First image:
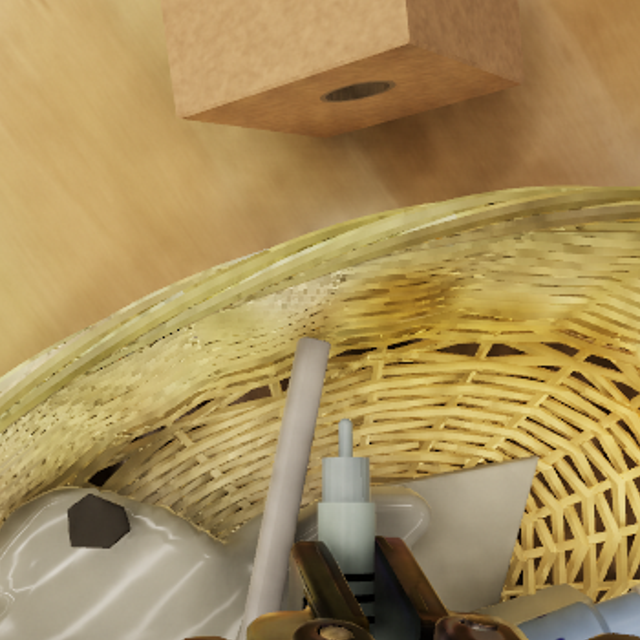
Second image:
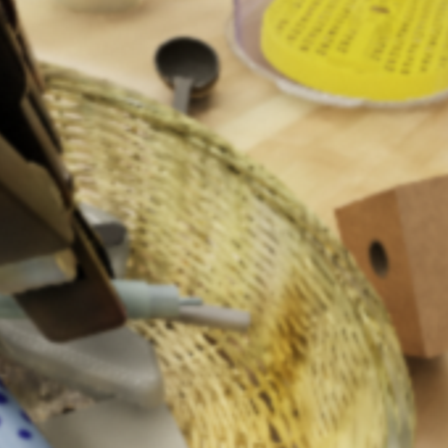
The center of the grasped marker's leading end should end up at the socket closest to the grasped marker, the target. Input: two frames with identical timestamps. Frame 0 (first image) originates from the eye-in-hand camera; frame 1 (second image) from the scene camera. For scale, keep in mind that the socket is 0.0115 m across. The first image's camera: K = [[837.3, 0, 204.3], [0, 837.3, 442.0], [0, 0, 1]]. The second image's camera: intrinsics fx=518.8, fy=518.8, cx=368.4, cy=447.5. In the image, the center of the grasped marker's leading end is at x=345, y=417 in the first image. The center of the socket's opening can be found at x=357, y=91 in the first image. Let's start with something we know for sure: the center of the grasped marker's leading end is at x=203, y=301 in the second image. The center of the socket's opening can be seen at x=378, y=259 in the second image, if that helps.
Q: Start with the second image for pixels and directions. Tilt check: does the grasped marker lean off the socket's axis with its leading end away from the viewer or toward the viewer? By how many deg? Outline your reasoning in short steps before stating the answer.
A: If it were straight, the grasped marker would be seen about 80° from end-on
It's seen about 77° from end-on
Its rear end leans 80 - 77 = 3° toward the viewer, so its leading end points away from the viewer
Final answer: 3° away

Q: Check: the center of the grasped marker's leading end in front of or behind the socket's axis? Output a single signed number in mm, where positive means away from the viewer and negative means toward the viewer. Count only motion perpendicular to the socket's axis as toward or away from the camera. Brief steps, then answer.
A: The second image: leading end at x=203, y=301, socket at x=378, y=259
The first image: leading end at x=345, y=417, socket at x=357, y=91
Let g be the gap along the axis, d the offset away from the second image's camera, and s the offset downward in the second image
s ≈ -1.6 mm
In the second image it looks 56.7 mm out along the axis: 0.88 g + 0.48 d = 56.7
In the first image it looks -9.1 mm across the axis (right is positive): -0.87 d + 0.5 s = -9.1
Solving: g = 59.2 mm, d = 9.5 mm
Final answer: 9.5
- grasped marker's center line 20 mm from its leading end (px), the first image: x=346, y=519
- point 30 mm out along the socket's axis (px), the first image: x=375, y=259
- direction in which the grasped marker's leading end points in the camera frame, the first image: [0.00, -1.00, 0.08]
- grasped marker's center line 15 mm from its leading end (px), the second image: x=153, y=300
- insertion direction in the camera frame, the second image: [0.85, -0.37, 0.37]
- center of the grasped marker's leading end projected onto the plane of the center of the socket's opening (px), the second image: x=364, y=257
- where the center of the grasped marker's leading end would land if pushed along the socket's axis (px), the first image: x=309, y=105

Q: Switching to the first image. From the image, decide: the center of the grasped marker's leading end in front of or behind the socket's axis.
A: behind

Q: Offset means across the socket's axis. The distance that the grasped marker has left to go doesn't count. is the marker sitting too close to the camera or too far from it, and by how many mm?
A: too far from the camera, 3.6 mm

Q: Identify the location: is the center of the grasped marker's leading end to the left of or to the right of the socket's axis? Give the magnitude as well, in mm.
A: 9.0 mm left

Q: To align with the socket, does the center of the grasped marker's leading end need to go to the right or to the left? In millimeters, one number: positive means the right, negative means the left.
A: 9.0
